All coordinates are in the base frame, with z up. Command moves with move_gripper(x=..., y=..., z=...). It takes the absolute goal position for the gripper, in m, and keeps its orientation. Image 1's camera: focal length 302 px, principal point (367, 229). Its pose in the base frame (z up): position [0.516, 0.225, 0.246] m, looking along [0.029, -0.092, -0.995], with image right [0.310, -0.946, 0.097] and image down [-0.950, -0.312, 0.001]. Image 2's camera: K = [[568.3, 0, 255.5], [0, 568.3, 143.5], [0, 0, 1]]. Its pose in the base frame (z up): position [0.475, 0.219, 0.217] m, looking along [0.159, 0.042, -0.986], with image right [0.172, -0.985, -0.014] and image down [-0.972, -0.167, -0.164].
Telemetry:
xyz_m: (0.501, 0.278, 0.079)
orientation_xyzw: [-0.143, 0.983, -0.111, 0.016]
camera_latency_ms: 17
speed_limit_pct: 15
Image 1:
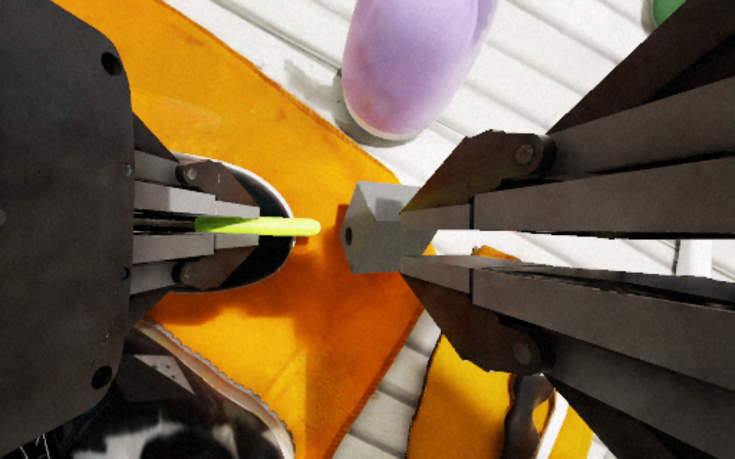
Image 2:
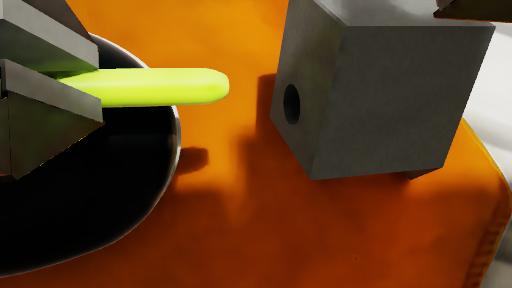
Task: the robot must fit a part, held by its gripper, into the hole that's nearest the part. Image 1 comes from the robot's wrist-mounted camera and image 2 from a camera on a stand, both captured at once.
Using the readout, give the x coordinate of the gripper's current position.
0.501

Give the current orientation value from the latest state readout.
[-0.143, 0.983, -0.111, 0.016]
